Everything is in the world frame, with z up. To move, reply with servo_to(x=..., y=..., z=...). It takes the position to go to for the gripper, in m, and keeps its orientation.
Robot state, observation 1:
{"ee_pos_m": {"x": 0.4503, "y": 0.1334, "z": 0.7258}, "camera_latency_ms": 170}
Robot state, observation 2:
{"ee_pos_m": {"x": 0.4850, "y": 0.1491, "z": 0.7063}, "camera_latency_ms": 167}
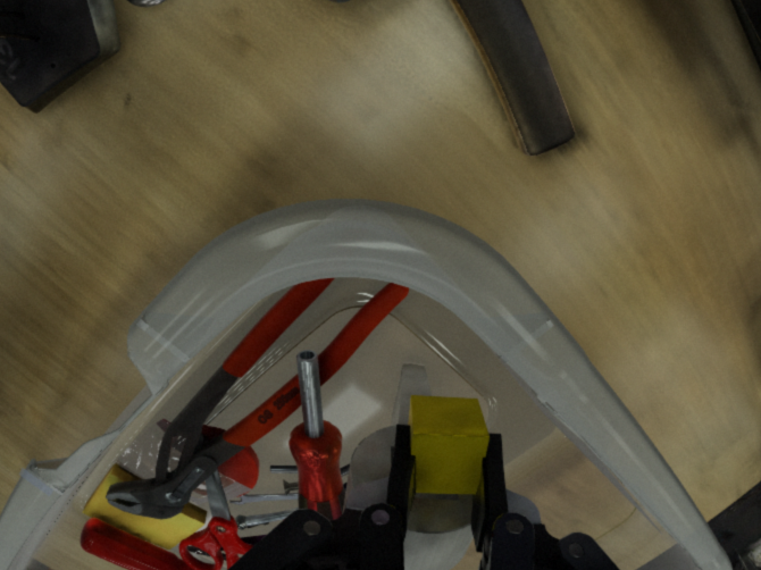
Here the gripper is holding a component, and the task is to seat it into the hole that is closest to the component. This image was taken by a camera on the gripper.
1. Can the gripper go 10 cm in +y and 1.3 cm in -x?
servo_to(x=0.4720, y=0.2491, z=0.7063)
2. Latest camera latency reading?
167 ms
